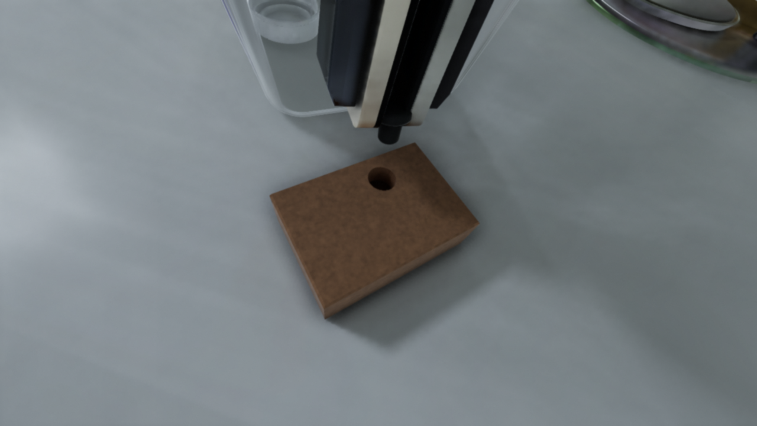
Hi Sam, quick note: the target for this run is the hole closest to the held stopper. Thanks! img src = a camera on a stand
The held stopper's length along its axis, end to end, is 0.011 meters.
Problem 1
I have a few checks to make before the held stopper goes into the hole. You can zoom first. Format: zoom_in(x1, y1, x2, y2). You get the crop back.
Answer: zoom_in(320, 90, 460, 230)
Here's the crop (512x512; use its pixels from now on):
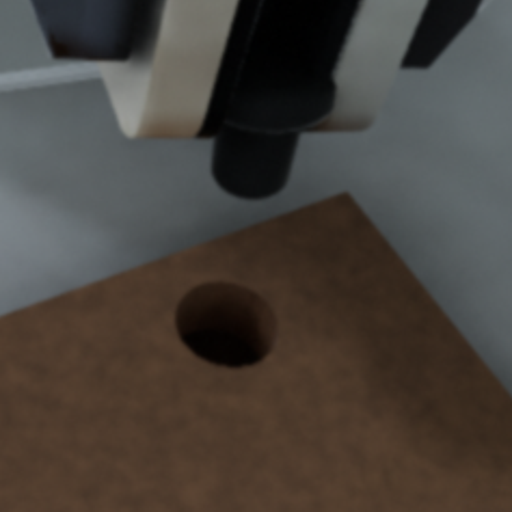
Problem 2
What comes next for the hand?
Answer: Swing the held stopper's tail end 4 deg to the right and 7 deg nearer to the camera, pivoting on its lower end. Shift the held stopper 1 mm to the right and 5 mm nearer to the camera. Then push it straight in.
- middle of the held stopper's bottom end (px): [248, 180]
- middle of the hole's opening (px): [227, 323]
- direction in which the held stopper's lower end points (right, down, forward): [-0.11, 0.60, 0.79]
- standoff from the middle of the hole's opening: 12 mm
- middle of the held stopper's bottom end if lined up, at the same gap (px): [252, 228]
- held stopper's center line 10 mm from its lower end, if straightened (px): [274, 75]
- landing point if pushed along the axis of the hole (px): [225, 277]
